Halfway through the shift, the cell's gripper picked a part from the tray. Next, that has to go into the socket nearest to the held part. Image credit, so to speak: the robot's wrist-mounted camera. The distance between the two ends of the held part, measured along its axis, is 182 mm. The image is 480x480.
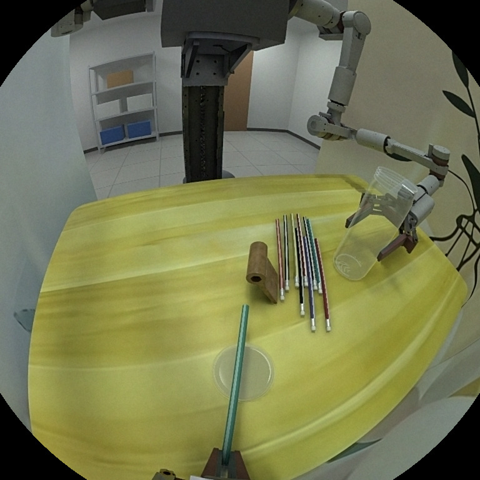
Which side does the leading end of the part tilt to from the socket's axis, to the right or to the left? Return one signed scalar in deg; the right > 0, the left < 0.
-0.8
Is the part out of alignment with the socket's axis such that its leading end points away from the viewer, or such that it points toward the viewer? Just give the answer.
Away
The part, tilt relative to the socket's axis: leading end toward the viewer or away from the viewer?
Away
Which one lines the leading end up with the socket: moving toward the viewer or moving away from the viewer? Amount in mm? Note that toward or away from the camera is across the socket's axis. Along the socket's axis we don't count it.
8 mm toward
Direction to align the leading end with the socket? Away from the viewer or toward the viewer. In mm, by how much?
8 mm toward
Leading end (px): [245, 306]
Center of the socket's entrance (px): [256, 279]
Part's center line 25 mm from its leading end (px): [243, 326]
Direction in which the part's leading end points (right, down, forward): [0.11, -0.64, 0.76]
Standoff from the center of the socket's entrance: 32 mm
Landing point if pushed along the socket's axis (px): [248, 282]
